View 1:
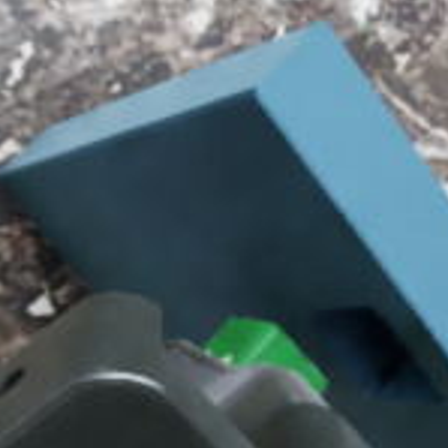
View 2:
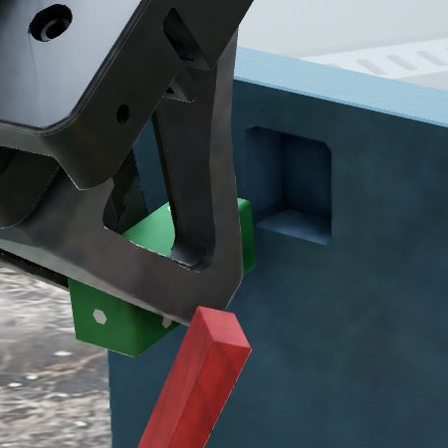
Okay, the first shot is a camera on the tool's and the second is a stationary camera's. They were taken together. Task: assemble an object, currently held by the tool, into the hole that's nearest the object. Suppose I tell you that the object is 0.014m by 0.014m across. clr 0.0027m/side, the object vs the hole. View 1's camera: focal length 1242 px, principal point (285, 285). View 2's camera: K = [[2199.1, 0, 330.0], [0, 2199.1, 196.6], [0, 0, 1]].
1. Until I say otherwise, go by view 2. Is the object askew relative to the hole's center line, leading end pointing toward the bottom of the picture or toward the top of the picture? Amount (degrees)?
Up, 8°

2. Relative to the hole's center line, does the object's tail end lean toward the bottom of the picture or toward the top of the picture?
Down

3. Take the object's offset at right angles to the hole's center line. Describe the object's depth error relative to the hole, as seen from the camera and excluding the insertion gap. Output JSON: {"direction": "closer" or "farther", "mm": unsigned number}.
{"direction": "farther", "mm": 11.4}

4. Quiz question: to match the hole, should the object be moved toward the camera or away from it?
Toward it

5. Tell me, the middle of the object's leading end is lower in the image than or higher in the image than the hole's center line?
Lower

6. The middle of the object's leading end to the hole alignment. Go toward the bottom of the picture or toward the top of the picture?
Up
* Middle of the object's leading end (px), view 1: (281, 347)
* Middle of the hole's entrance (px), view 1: (372, 355)
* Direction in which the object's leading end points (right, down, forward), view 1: [0.63, -0.71, 0.30]
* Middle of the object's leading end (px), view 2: (224, 225)
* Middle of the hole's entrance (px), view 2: (287, 184)
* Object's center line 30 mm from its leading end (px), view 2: (121, 300)
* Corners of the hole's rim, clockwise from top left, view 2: (244, 122), (331, 143), (331, 246), (246, 223)
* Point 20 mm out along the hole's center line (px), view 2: (216, 217)
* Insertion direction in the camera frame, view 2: [0.60, -0.28, 0.75]
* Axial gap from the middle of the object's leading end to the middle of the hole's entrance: 7.3 mm
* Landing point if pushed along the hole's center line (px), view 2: (250, 213)
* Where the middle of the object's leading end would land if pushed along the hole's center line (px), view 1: (310, 314)
